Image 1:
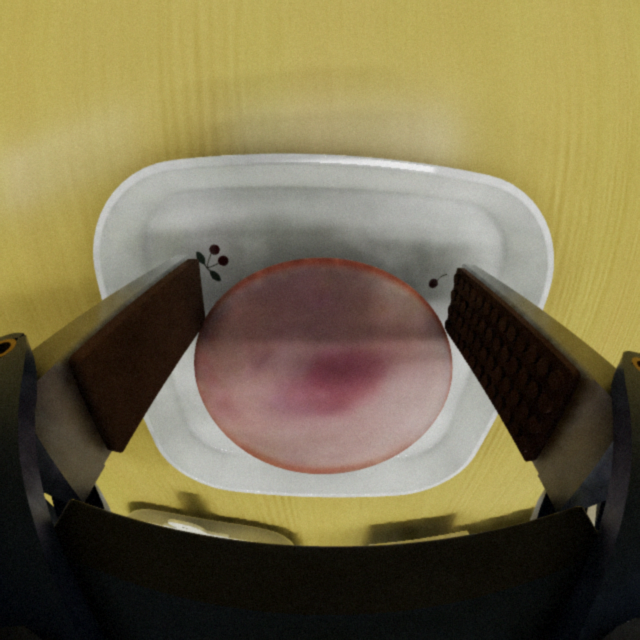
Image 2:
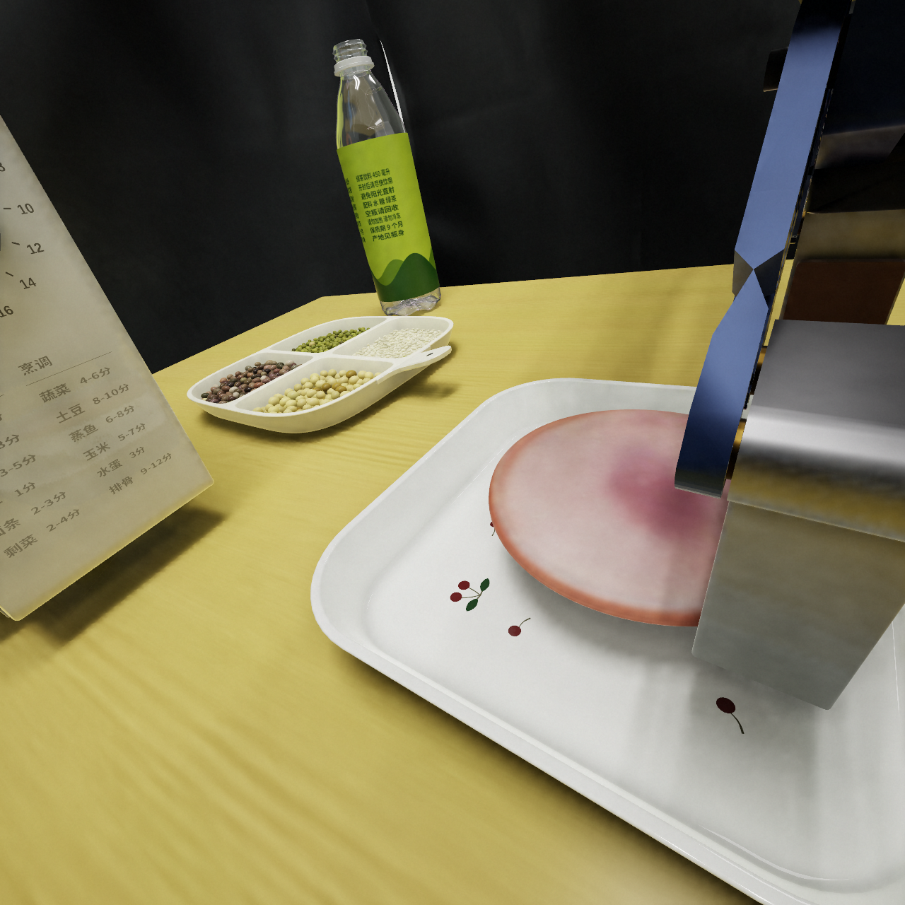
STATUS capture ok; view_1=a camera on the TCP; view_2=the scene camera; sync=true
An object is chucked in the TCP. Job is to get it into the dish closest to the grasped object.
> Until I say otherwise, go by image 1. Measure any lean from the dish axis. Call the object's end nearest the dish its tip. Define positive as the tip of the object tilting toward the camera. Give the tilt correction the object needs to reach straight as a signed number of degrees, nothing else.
5
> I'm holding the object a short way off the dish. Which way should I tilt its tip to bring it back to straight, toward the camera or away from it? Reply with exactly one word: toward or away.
toward
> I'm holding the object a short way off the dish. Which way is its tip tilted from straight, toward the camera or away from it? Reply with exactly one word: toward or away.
away
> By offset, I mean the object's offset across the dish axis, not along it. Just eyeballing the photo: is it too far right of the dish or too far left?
It's too far right.
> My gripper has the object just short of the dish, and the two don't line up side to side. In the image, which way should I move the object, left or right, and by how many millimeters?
Left, 0.7 mm
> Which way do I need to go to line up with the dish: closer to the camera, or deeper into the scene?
Deeper into the scene.
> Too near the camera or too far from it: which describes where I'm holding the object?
Too near the camera.
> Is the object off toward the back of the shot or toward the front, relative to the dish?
Toward the front
